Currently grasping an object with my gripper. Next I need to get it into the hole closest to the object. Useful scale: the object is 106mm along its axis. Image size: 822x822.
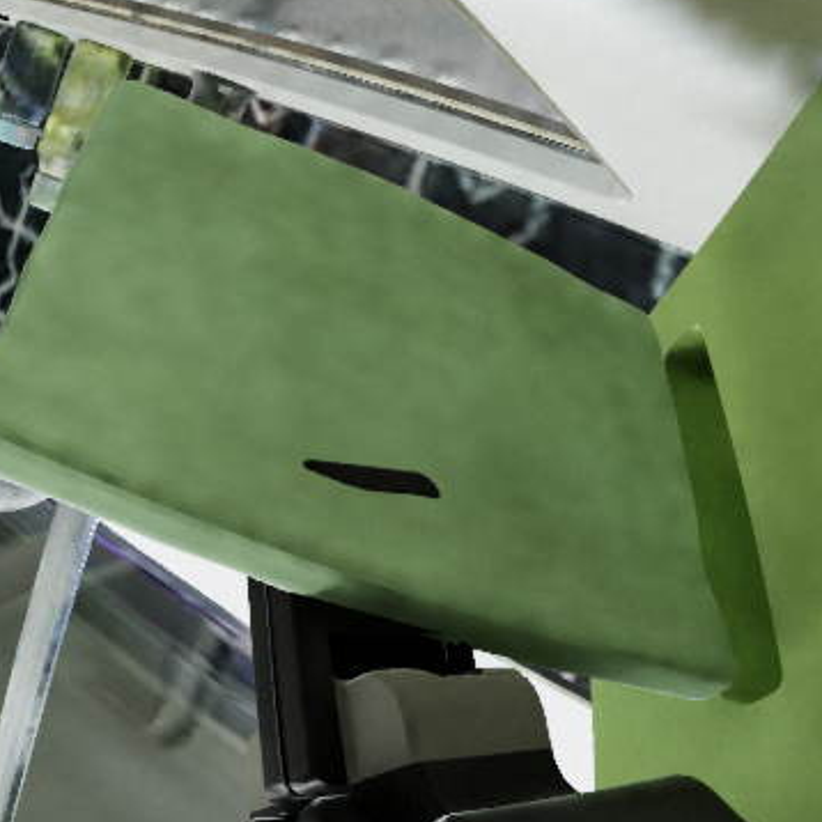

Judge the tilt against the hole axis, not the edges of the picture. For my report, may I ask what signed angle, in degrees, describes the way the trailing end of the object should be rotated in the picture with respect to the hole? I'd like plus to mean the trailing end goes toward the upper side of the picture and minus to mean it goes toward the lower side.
-2°
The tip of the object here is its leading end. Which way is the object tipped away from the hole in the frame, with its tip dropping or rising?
dropping
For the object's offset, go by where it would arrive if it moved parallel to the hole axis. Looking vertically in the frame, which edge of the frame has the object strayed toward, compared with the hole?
The bottom edge
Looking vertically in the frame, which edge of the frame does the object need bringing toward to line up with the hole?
The top edge
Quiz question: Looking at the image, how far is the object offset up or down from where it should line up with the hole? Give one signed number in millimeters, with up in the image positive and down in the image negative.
-1 mm
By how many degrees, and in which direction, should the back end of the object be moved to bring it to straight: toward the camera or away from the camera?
6°, away from the camera
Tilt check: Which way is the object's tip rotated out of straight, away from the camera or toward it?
The tip is rotated 6° away from the camera.
